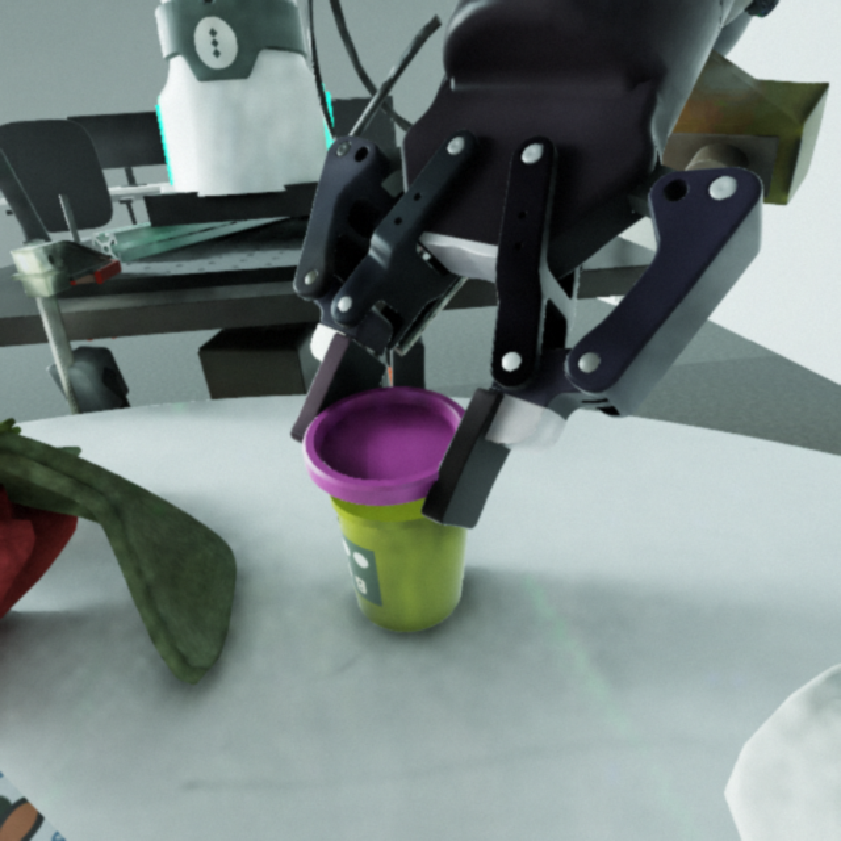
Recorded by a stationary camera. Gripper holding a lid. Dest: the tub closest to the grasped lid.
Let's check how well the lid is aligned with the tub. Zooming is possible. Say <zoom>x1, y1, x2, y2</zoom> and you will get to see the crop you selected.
<zoom>260, 280, 560, 580</zoom>
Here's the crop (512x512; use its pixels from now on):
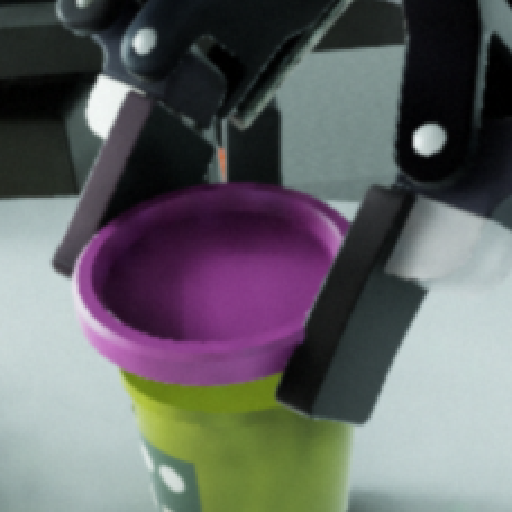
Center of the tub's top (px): (242, 337)
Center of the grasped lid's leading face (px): (221, 286)
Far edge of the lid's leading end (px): (213, 208)
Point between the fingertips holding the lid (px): (197, 358)
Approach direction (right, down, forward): [0.07, 0.90, 0.44]

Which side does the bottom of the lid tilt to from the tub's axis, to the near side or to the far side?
Far side

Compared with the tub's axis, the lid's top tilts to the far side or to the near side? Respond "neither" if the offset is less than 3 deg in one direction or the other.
Near side

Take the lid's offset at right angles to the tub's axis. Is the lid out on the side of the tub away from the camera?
No

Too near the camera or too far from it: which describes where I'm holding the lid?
Too near the camera.
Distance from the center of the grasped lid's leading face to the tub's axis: 6 mm
